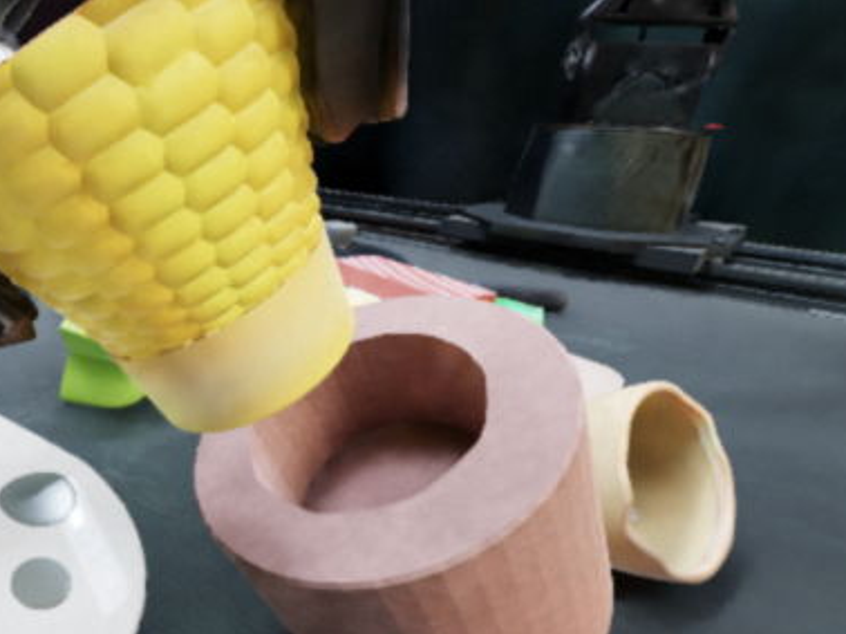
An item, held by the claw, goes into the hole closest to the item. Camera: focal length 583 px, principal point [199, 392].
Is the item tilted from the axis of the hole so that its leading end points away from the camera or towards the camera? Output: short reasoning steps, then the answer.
If it were straight, the item would be seen about 57° from end-on
It's seen about 62° from end-on
Its rear end leans 62 - 57 = 5° away from the camera, so its leading end points towards the camera
=> towards
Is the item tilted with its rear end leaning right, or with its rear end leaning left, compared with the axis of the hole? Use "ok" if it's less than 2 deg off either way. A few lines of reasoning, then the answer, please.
Leading end at [256, 361]
30 mm back along its center line: [121, 134]
If it were straight, that would be at [127, 135]
The difference has a component of 7.2 px left
At about 10.2 px/mm, that's 7.2 / 10.2 = 0.7 mm
Its rear end leans asin(0.7 / 30) = 1° that way, so its leading end points right
=> ok
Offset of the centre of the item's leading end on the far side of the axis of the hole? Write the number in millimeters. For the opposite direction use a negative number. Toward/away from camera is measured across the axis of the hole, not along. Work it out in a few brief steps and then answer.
Leading end at [256, 361], hole at [358, 413]
Gap along the axis ≈ 15.9 mm
Pushed straight in, it lands at [303, 444]
Its miss has a component of 4.1 px towards the camera
Scale that way ≈ 4.95 px/mm
Offset = 4.1 / 4.95 = 0.8 mm
=> -0.8
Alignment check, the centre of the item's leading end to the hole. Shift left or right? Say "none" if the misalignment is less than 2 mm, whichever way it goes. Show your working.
Leading end at [256, 361], hole at [358, 413]
Gap along the axis ≈ 15.9 mm
Pushed straight in, it lands at [303, 444]
Its miss has a component of 63.4 px left
Scale that way ≈ 7.33 px/mm
Offset = 63.4 / 7.33 = 8.6 mm
=> right
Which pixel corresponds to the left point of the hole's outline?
[250, 465]
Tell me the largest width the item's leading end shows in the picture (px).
214 px
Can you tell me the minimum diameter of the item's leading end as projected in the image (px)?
101 px
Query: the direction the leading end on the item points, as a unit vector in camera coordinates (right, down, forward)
[0.50, 0.74, 0.46]
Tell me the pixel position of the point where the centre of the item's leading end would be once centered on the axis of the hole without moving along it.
[317, 325]
